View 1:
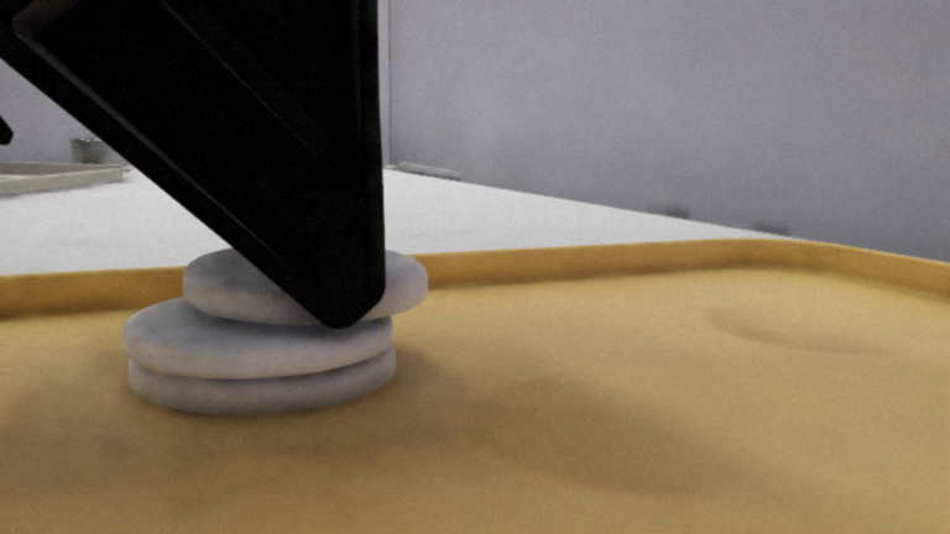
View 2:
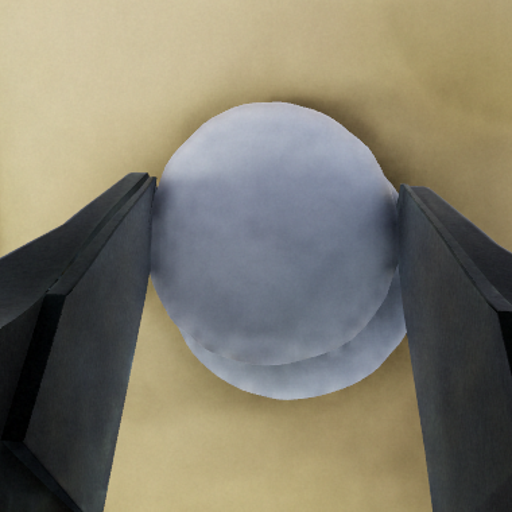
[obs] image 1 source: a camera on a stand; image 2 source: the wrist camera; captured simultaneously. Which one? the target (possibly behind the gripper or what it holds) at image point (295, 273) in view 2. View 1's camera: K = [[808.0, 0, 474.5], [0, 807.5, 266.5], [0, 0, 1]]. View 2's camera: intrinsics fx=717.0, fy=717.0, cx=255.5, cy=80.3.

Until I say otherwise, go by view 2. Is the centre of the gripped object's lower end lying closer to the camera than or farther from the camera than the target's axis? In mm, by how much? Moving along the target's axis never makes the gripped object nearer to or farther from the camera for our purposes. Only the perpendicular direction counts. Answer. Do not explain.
10.5 mm closer

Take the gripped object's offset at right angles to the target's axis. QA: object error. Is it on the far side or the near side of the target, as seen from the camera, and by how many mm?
Near side, 10.5 mm

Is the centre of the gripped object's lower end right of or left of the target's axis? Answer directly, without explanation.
Left

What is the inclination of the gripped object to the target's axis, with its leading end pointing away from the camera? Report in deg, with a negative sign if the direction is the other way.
1

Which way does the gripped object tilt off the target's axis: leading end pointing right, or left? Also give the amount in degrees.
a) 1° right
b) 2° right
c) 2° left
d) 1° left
c
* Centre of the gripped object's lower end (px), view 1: (309, 294)
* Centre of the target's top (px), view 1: (266, 307)
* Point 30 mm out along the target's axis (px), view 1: (262, 170)
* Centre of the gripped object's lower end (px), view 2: (271, 229)
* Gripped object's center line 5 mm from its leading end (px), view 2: (272, 235)
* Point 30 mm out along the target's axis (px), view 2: (302, 329)
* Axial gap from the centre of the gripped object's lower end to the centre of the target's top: 1.4 mm
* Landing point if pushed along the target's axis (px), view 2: (271, 227)
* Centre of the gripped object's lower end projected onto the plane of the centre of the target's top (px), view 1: (309, 299)
